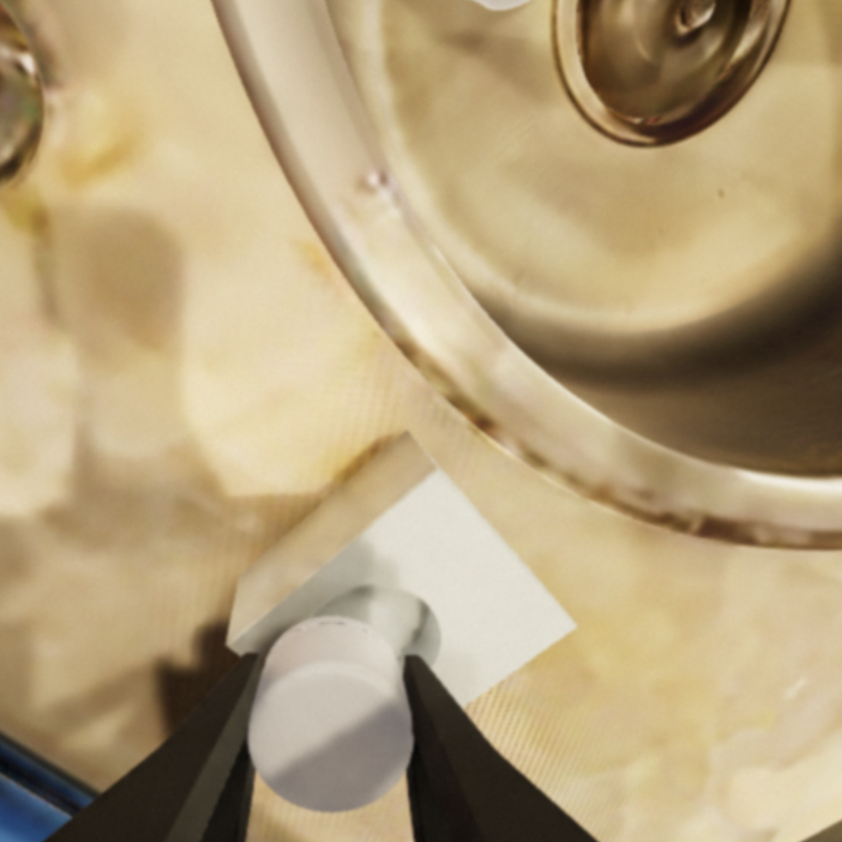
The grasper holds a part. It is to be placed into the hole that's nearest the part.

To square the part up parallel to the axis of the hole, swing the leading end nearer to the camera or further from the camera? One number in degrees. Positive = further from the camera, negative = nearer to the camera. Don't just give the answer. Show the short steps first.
Leading end at (331, 679)
20 mm back along its center line: (330, 737)
If it were straight, that would be at (338, 755)
The difference has a component of 16.8 px nearer to the camera
At about 3.99 px/mm, that's 16.8 / 3.99 = 4.2 mm
Its tail end leans asin(4.2 / 20) = 12° that way, so its leading end points further from the camera
Answer: -12

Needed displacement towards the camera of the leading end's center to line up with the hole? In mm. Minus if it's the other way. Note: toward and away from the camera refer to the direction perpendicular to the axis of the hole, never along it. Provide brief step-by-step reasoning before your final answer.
Leading end at (331, 679), hole at (370, 645)
Gap along the axis ≈ 11.9 mm
Pushed straight in, it lands at (328, 645)
Its miss has a component of 6.8 px nearer to the camera
Scale that way ≈ 3.3 px/mm
Offset = 6.8 / 3.3 = 2.1 mm
Answer: -2.1
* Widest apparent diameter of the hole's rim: 143 px
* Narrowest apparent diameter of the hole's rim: 116 px
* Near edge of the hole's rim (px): (362, 585)
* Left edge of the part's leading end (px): (264, 688)
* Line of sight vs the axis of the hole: 39°
